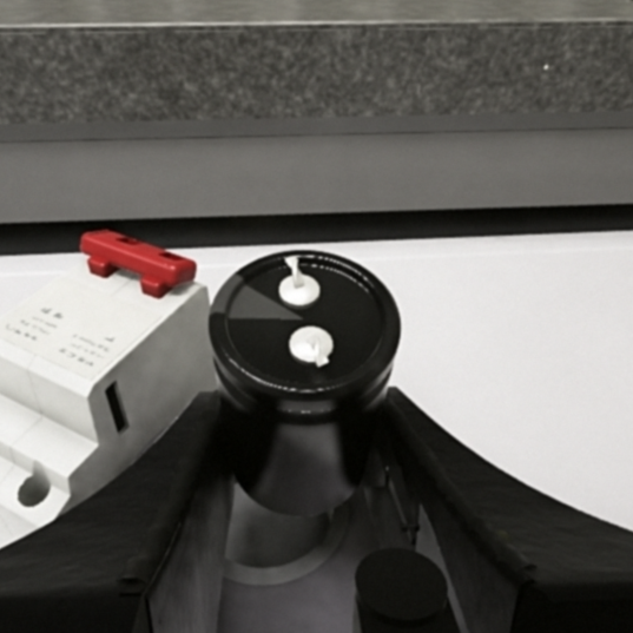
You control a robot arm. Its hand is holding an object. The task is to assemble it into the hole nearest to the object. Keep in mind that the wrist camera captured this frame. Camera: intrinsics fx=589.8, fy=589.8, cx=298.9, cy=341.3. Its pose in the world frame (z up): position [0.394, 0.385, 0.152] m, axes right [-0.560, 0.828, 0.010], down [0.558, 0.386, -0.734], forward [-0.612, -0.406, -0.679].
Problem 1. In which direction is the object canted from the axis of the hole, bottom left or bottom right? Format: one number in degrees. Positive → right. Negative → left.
0
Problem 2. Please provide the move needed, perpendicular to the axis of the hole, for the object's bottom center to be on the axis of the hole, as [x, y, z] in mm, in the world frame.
[4.3, -5.9, 0.0]
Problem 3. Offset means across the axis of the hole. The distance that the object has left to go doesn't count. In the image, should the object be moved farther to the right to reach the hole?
No
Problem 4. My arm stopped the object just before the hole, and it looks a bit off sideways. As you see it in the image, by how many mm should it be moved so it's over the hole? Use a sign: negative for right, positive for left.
+7.3 mm
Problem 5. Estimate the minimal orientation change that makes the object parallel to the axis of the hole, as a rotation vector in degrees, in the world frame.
[7, -8, 0]
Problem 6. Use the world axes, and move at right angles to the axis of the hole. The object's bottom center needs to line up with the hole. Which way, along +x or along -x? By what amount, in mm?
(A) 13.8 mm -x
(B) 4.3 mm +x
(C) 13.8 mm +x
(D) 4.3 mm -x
B
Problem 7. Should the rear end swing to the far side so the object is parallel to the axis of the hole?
Yes
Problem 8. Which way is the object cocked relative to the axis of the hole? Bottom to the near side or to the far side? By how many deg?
11 deg to the far side
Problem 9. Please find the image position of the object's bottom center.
(298, 451)
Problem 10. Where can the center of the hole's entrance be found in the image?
(265, 502)
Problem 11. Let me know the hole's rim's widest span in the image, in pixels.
137
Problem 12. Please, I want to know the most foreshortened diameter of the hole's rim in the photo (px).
119
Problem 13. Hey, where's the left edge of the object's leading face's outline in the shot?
(230, 453)
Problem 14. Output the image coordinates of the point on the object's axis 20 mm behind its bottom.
(301, 401)
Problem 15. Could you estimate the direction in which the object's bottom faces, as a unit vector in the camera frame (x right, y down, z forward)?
[-0.02, 0.60, 0.80]
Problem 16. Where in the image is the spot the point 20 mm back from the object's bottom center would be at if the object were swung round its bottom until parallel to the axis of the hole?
(299, 384)
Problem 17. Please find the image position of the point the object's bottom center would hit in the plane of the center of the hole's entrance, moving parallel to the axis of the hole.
(298, 502)
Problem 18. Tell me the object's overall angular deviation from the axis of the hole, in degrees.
11
